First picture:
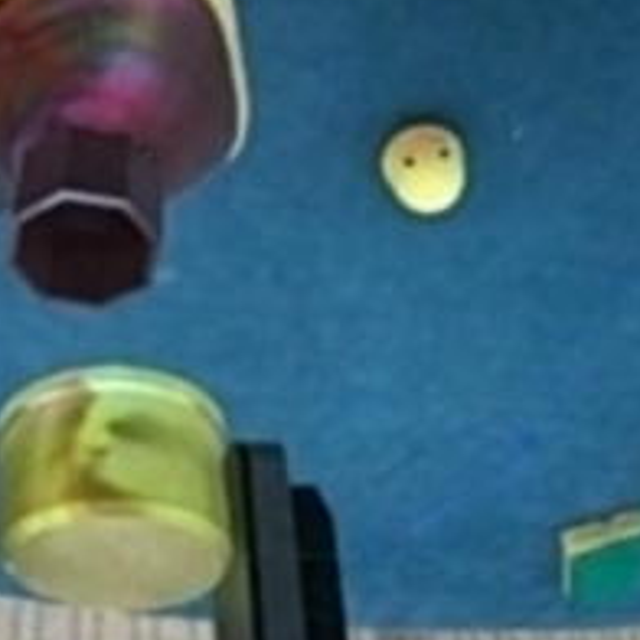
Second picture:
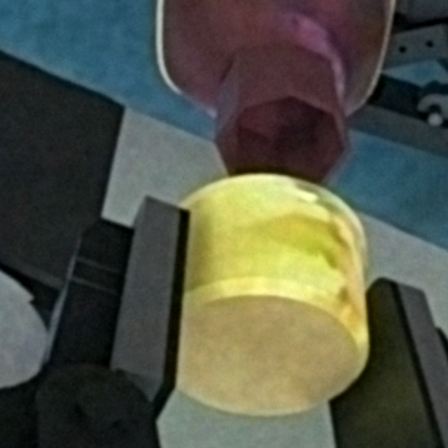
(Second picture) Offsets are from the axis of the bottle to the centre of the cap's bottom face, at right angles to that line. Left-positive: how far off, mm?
4 mm

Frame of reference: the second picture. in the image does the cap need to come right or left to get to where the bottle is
right

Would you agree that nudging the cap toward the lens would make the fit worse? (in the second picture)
Yes

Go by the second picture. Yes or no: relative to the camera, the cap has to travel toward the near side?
No

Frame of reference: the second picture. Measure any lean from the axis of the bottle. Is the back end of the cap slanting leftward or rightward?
It slants leftward.

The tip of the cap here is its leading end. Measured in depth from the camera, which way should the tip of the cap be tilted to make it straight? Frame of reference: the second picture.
Toward the camera
